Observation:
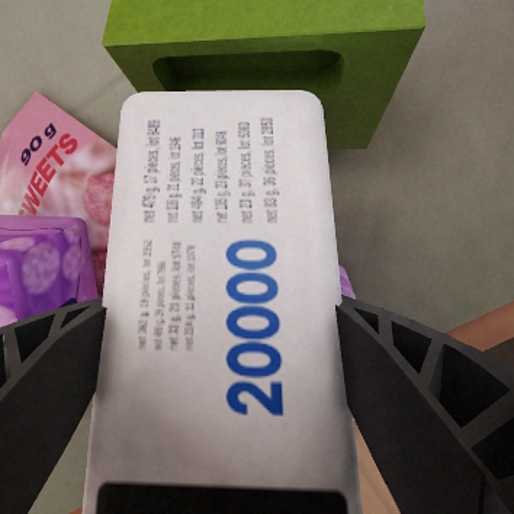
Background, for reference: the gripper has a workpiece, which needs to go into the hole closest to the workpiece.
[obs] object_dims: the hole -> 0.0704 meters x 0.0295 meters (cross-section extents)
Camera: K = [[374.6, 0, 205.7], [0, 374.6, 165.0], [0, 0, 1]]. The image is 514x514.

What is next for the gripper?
Swing the workpiece's tail end 5° left, pivoting on its leading end. Roll it 10° counterclockwise, as seen from its tail end. Shift the workpiece 8.1 mm right and 5.1 mm away from the camera. Then guide it straight in.
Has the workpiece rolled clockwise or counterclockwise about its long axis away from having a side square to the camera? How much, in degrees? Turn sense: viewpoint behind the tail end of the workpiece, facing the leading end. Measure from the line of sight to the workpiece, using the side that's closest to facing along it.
0°
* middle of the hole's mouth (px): [245, 77]
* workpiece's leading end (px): [220, 101]
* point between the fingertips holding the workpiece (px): [220, 308]
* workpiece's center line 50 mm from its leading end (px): [220, 243]
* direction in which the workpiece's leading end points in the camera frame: [0.01, -0.95, 0.33]
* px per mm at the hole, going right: 2.6
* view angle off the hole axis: 57°
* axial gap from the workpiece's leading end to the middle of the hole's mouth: 14.2 mm
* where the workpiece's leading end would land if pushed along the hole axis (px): [224, 67]
